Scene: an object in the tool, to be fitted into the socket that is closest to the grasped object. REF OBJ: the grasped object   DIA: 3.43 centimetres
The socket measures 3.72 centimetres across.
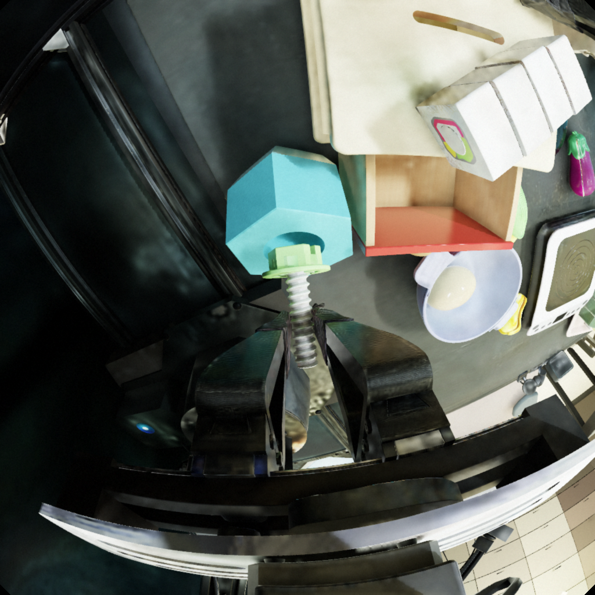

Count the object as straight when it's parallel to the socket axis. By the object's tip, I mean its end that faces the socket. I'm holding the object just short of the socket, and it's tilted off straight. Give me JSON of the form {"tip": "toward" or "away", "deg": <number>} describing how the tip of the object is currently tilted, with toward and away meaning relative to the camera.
{"tip": "toward", "deg": 22}

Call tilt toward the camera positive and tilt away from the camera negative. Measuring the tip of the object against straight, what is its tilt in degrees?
+22°

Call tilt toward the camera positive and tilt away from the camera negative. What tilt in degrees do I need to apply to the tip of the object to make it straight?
-22°

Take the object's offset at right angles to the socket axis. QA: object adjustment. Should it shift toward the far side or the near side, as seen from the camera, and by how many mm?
Far side, 23.6 mm

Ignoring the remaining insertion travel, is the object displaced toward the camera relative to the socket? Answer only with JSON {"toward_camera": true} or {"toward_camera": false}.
{"toward_camera": true}
